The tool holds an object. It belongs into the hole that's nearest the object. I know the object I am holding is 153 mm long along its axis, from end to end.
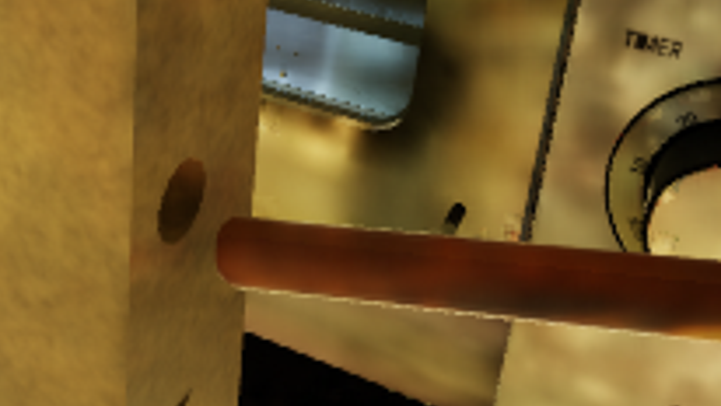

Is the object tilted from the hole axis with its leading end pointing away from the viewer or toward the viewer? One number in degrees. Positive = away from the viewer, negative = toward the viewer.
-3
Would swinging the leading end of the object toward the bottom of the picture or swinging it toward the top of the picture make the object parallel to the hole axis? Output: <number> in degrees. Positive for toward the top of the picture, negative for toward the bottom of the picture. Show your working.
Leading end at (223, 249)
50 mm back along its center line: (626, 287)
If it were straight, that would be at (612, 392)
The difference has a component of 104.7 px toward the top of the picture
At about 8.98 px/mm, that's 104.7 / 8.98 = 11.7 mm
Its tail end leans asin(11.7 / 50) = 14° that way, so its leading end points toward the bottom of the picture
Answer: 14
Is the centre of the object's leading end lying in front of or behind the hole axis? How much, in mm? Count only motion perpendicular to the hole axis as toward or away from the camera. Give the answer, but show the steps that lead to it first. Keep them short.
Leading end at (223, 249), hole at (182, 200)
Gap along the axis ≈ 8.3 mm
Pushed straight in, it lands at (169, 229)
Its miss has a component of 2.1 px toward the viewer
Scale that way ≈ 3.23 px/mm
Offset = 2.1 / 3.23 = 0.7 mm
Answer: 0.7 mm in front
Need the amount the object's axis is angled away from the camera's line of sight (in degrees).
70
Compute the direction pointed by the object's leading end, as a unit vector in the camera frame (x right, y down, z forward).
[-0.95, -0.02, 0.30]
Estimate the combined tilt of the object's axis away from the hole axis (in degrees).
14
